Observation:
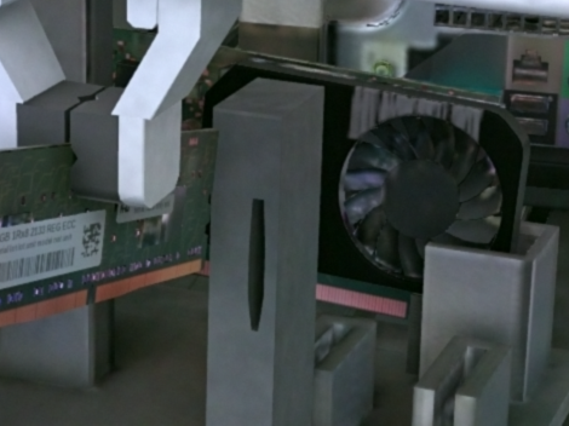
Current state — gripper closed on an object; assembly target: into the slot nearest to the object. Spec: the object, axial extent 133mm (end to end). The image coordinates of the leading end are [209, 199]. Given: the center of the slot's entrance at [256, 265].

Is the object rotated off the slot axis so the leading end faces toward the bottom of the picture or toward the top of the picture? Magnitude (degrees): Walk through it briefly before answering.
Leading end at [209, 199]
50 mm back along its center line: [118, 216]
If it were straight, that would be at [110, 275]
The difference has a component of 57.5 px toward the top of the picture
At about 4.87 px/mm, that's 57.5 / 4.87 = 11.8 mm
Its tail end leans asin(11.8 / 50) = 14° that way, so its leading end points toward the bottom of the picture
=> Down, 14°

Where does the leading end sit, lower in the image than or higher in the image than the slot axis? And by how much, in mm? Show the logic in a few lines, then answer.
Leading end at [209, 199], slot at [256, 265]
Gap along the axis ≈ 12.0 mm
Pushed straight in, it lands at [230, 183]
Its miss has a component of 80.0 px toward the top of the picture
Scale that way ≈ 4.26 px/mm
Offset = 80.0 / 4.26 = 18.8 mm
=> Higher, 18.8 mm

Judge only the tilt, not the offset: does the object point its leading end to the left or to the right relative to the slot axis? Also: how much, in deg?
Left, 2°

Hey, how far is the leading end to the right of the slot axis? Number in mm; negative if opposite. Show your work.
Leading end at [209, 199], slot at [256, 265]
Gap along the axis ≈ 12.0 mm
Pushed straight in, it lands at [230, 183]
Its miss has a component of 25.2 px to the left
Scale that way ≈ 4.21 px/mm
Offset = 25.2 / 4.21 = 6.0 mm
=> -6.0
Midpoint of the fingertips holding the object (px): [87, 195]
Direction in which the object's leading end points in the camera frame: [0.27, -0.04, 0.96]
